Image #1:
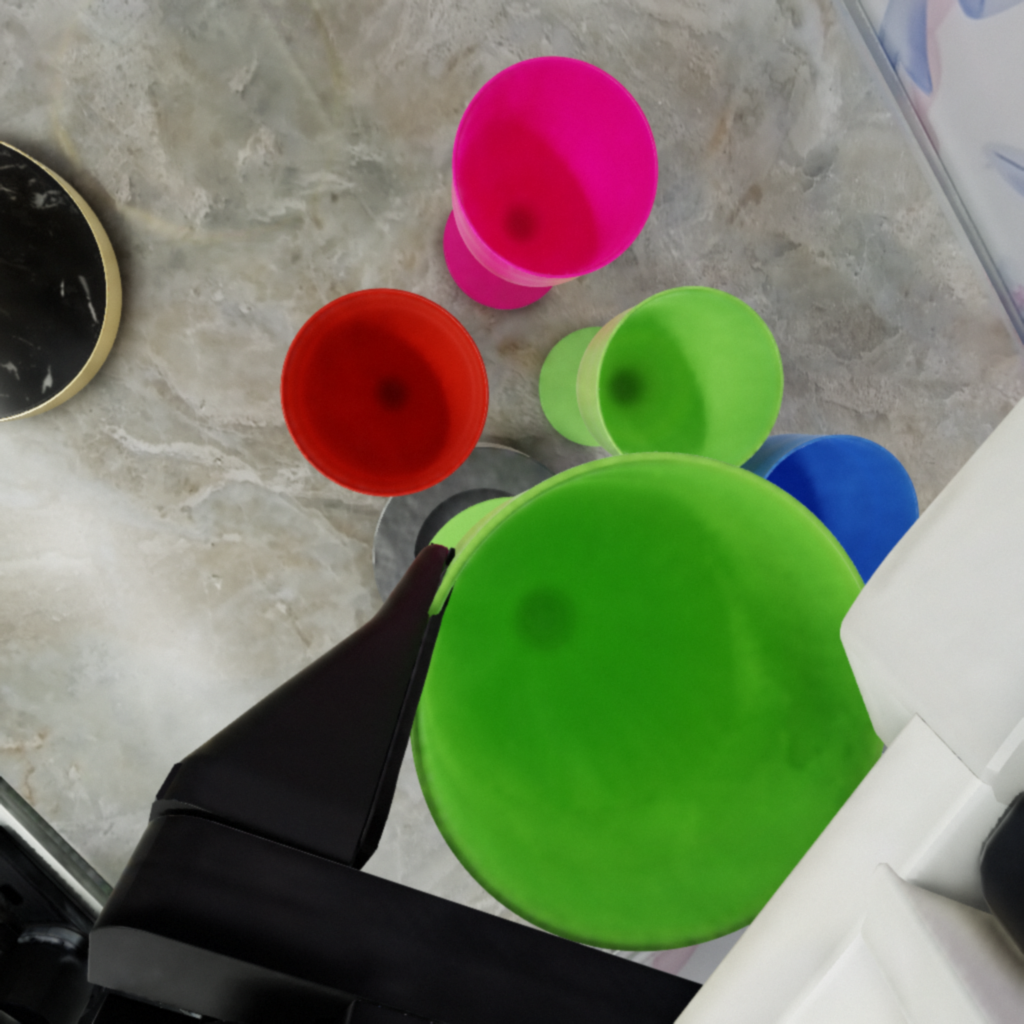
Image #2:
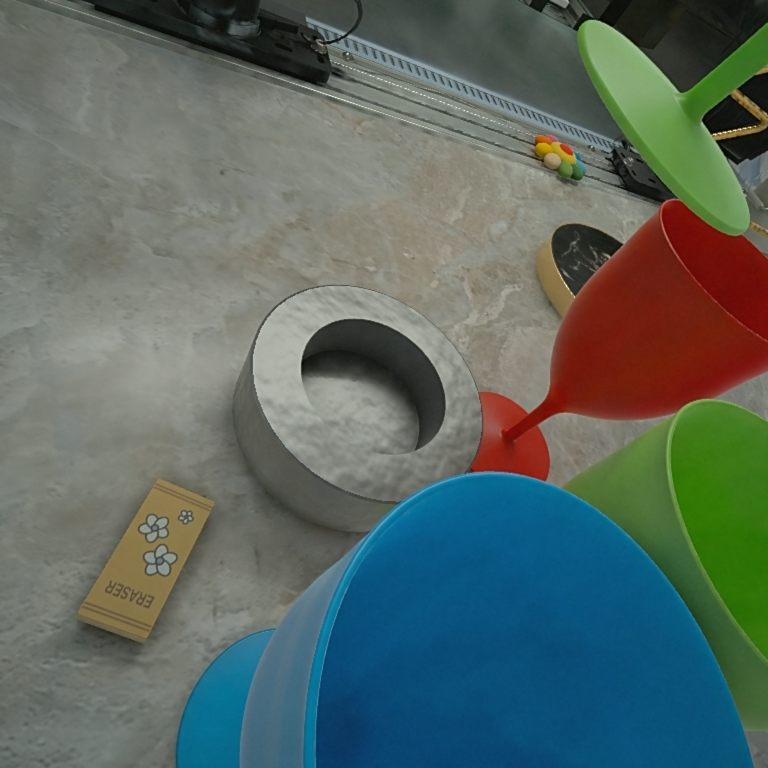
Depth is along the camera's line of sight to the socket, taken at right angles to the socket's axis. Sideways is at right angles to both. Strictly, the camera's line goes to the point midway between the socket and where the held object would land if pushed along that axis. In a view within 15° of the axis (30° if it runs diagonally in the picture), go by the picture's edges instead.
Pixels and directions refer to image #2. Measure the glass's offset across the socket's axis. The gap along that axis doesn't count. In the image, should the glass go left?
Yes
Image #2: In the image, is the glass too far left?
No
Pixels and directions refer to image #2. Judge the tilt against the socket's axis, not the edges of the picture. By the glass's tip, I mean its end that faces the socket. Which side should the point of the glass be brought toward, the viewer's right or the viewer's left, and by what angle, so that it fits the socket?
The viewer's right, 9°
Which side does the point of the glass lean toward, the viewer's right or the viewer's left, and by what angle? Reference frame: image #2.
The viewer's left, 9°
